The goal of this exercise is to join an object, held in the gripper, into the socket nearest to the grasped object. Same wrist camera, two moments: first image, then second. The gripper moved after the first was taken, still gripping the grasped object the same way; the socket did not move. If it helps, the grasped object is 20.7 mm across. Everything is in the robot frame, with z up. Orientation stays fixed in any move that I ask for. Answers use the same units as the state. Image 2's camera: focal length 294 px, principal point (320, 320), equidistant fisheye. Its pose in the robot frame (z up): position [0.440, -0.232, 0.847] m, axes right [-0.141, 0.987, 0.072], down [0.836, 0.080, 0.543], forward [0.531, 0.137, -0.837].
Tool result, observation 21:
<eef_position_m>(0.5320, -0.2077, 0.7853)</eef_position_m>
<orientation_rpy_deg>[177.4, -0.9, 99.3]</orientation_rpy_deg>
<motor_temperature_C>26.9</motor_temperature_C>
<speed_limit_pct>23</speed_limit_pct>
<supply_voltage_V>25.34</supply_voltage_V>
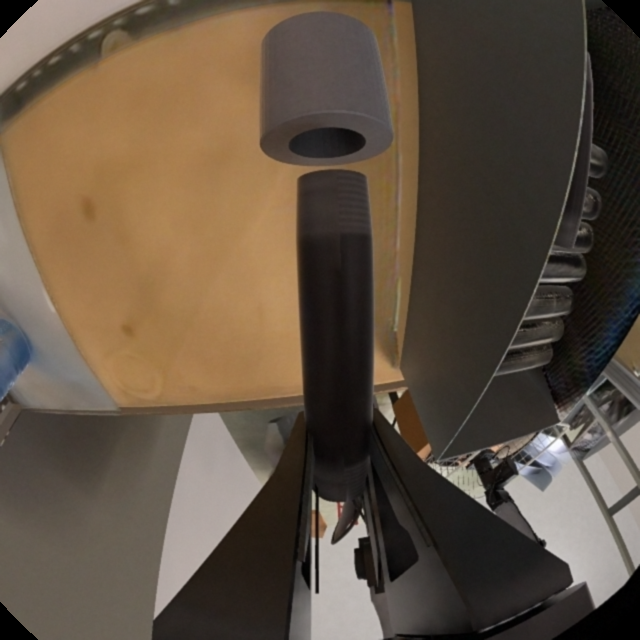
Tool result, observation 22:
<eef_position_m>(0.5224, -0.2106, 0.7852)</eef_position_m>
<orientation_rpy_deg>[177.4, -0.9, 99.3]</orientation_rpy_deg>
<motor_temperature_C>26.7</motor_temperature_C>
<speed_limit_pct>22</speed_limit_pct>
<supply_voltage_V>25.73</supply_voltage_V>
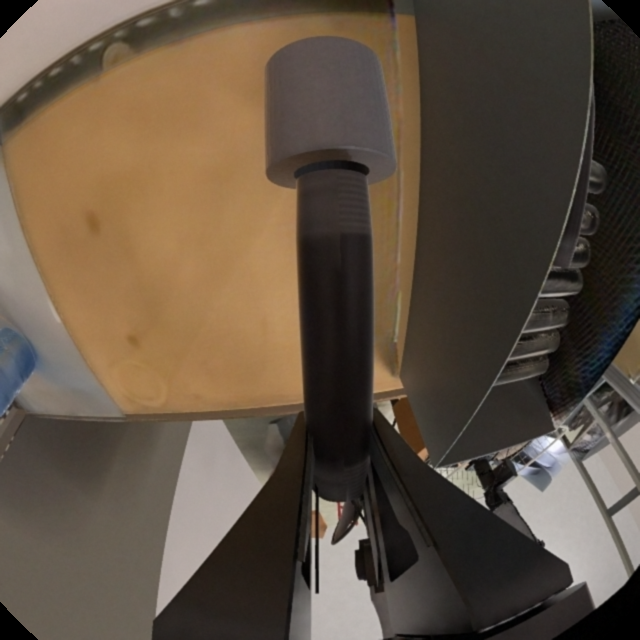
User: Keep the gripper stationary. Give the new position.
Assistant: (0.5224, -0.2106, 0.7852)
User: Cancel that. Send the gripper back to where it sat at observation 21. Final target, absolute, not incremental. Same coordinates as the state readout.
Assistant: (0.5320, -0.2077, 0.7853)
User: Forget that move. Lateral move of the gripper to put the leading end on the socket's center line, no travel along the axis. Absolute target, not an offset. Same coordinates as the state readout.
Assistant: (0.5283, -0.2077, 0.7708)
